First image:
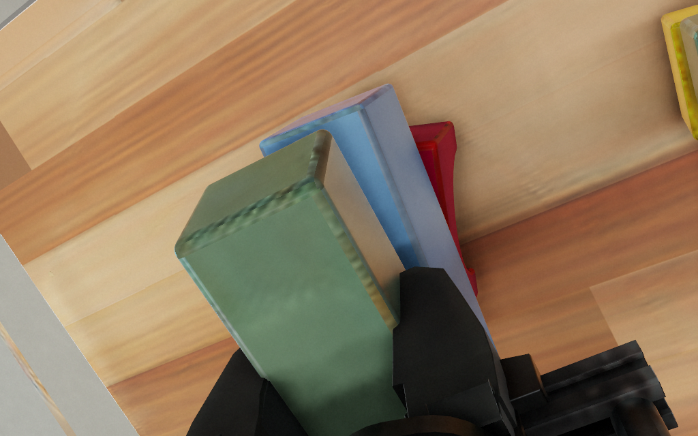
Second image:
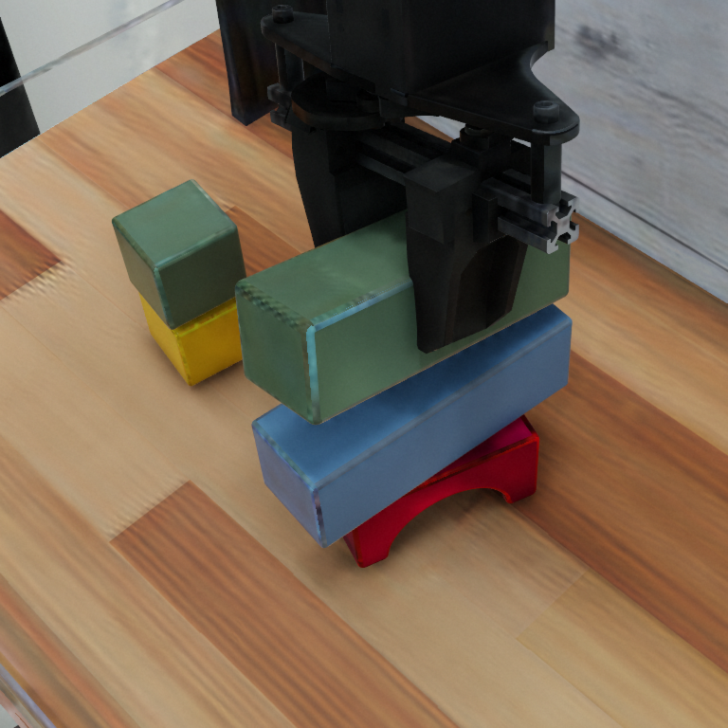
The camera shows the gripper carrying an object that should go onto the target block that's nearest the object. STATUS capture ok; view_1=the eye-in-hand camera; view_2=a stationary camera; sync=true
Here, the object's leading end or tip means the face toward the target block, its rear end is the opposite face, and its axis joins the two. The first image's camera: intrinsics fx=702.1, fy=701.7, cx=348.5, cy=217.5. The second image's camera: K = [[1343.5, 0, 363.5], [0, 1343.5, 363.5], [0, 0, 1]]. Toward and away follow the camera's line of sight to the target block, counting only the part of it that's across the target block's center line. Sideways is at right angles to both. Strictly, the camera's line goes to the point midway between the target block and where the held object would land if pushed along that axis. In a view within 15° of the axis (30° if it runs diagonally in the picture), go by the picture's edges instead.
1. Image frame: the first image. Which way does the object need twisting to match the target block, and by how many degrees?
Clockwise, 2°

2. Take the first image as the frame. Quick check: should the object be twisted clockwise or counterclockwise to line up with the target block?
clockwise

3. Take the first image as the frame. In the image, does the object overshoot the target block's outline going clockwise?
No.

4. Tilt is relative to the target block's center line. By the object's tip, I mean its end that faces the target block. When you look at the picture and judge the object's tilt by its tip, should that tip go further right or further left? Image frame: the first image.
The tip should go further right.

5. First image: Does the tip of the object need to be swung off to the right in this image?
Yes.

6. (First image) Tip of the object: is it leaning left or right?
Left.
